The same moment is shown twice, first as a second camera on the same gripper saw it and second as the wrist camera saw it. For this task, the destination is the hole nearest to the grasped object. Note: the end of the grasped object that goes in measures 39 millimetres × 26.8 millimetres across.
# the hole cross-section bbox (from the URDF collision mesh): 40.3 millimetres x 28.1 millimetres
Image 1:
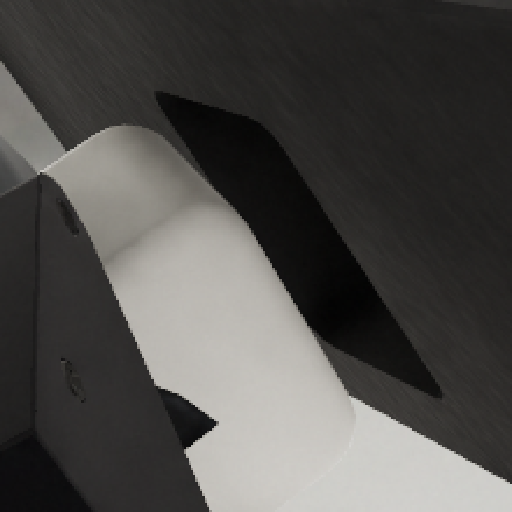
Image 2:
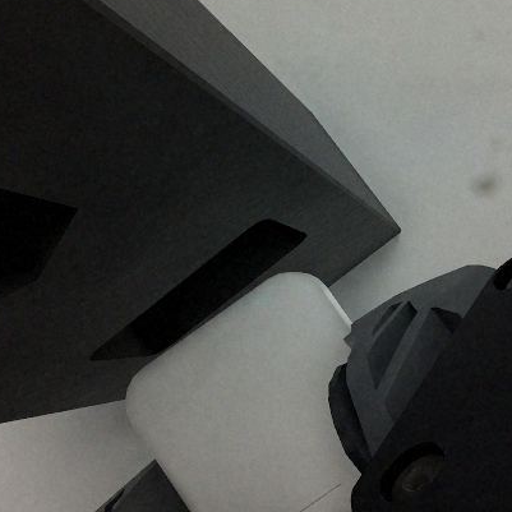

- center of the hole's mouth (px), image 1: [295, 242]
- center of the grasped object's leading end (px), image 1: [258, 268]
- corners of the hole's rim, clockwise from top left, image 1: [145, 87], [266, 122], [452, 407], [318, 339]
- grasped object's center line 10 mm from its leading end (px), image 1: [184, 321]
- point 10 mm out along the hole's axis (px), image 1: [230, 302]
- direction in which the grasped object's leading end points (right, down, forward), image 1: [0.81, -0.57, 0.12]
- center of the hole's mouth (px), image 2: [204, 294]
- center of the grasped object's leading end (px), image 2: [215, 320]
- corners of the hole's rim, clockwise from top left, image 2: [81, 361], [263, 216], [311, 235], [158, 355]
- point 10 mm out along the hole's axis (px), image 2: [234, 339]
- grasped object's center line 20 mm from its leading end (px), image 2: [279, 412]
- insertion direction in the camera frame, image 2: [-0.56, -0.79, 0.27]
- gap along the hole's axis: 5.2 mm
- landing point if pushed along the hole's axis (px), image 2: [200, 296]
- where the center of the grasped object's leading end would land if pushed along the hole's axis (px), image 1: [292, 237]
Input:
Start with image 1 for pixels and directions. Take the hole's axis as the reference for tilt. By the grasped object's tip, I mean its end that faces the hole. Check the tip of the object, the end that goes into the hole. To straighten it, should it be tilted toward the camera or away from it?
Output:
Away from it
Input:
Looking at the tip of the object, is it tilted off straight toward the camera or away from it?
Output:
Toward
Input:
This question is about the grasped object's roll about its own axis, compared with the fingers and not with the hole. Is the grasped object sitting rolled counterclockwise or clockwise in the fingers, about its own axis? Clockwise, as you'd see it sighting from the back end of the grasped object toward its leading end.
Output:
clockwise
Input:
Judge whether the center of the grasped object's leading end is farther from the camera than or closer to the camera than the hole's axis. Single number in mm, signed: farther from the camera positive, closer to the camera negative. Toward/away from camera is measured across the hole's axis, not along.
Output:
-0.6
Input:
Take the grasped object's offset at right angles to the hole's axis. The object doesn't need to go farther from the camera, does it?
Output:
Yes, it does.
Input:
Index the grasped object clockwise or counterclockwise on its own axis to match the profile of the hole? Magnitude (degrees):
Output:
8° counterclockwise
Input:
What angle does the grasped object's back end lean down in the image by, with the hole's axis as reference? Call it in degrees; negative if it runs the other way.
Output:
-7
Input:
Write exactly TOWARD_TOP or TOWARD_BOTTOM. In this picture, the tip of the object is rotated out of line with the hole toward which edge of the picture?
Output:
TOWARD_BOTTOM
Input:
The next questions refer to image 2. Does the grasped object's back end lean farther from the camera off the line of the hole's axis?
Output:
yes
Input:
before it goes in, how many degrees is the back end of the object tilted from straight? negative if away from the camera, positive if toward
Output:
-10°
